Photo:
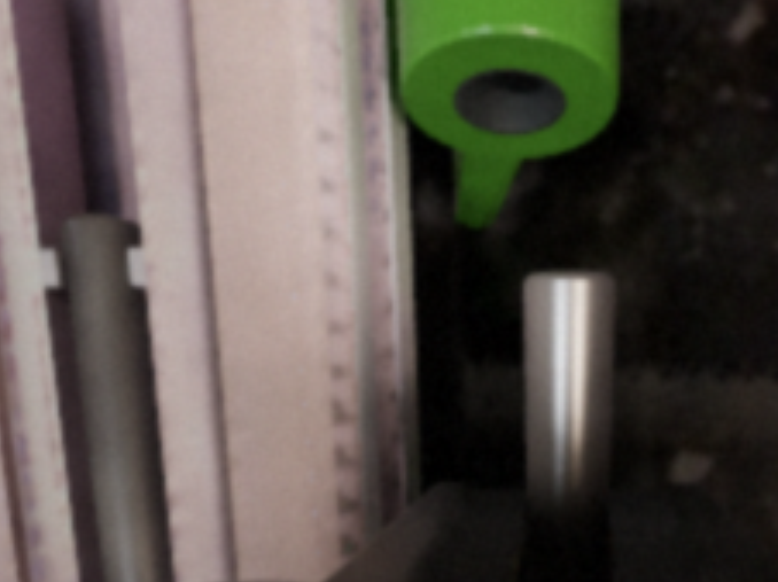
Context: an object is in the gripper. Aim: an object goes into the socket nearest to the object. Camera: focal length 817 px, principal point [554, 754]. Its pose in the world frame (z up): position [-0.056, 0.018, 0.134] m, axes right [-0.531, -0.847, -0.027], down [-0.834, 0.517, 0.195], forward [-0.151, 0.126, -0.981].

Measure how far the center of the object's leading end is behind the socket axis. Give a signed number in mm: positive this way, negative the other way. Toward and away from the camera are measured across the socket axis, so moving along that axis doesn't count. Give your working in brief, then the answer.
Leading end at [569, 273], socket at [510, 103]
Gap along the axis ≈ 17.7 mm
Pushed straight in, it lands at [570, 94]
Its miss has a component of 9.9 px toward the viewer
Scale that way ≈ 5.41 px/mm
Offset = 9.9 / 5.41 = 1.8 mm
Answer: -1.8
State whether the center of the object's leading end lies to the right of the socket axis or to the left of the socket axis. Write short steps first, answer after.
Leading end at [569, 273], socket at [510, 103]
Gap along the axis ≈ 17.7 mm
Pushed straight in, it lands at [570, 94]
Its miss has a component of 60.1 px to the right
Scale that way ≈ 9.15 px/mm
Offset = 60.1 / 9.15 = 6.6 mm
Answer: Right
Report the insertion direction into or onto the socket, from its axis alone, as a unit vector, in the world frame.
[0.85, -0.53, 0.00]
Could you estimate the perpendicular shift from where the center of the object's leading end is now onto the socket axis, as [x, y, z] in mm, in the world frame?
[3.5, 5.6, -1.5]
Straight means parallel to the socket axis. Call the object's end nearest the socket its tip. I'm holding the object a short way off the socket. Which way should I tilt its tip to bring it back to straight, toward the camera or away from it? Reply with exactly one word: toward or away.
away
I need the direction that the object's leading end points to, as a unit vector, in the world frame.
[0.82, -0.52, 0.24]
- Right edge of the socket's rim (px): [560, 104]
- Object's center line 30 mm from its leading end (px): [567, 544]
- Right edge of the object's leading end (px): [615, 273]
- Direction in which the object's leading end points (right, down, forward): [0.00, -0.90, -0.43]
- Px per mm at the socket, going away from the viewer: 5.3
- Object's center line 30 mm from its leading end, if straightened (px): [569, 548]
